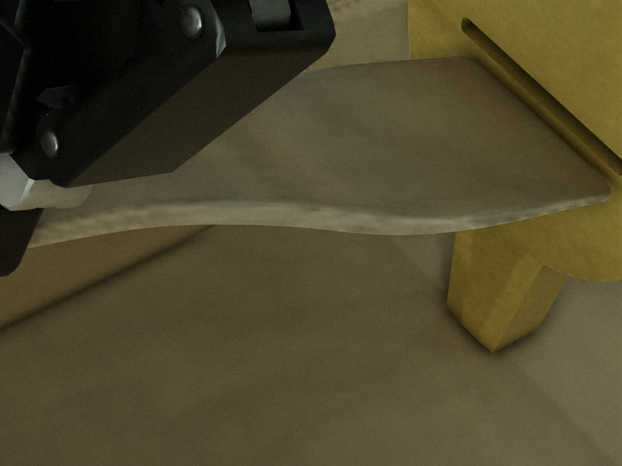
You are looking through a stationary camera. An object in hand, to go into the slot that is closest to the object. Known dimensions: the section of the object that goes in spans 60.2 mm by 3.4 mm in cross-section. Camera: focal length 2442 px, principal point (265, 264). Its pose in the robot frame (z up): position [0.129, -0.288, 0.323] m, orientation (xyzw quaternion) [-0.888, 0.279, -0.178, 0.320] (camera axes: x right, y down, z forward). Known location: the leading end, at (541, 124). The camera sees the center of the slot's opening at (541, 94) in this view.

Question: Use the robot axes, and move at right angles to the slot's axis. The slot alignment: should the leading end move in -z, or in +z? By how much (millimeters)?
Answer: +z, 6.4 mm
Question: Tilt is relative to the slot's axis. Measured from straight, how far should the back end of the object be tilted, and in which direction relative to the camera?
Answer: 11°, away from the camera
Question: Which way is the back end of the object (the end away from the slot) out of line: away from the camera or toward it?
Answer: Toward it
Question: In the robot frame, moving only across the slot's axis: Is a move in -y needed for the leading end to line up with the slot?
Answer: No
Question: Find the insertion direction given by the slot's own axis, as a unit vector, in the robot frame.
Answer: [1.00, 0.00, 0.00]
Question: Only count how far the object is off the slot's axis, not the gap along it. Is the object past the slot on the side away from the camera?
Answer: Yes
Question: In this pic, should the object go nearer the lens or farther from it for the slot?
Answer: Nearer
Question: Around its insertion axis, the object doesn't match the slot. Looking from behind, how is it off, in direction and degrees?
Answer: Counter-clockwise by 3°
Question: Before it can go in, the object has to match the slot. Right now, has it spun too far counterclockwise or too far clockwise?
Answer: counterclockwise
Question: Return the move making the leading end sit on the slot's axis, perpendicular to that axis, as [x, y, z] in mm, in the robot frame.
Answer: [0.0, 4.2, 6.4]
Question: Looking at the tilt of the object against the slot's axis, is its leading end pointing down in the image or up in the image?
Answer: Down
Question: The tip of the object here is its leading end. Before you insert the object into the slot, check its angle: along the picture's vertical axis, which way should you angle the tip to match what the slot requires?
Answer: Up
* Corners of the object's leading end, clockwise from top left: (477, 58), (614, 185), (609, 194), (473, 67)
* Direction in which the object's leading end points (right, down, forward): [0.76, -0.14, 0.64]
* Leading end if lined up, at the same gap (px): (536, 96)
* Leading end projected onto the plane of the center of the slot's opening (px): (546, 122)
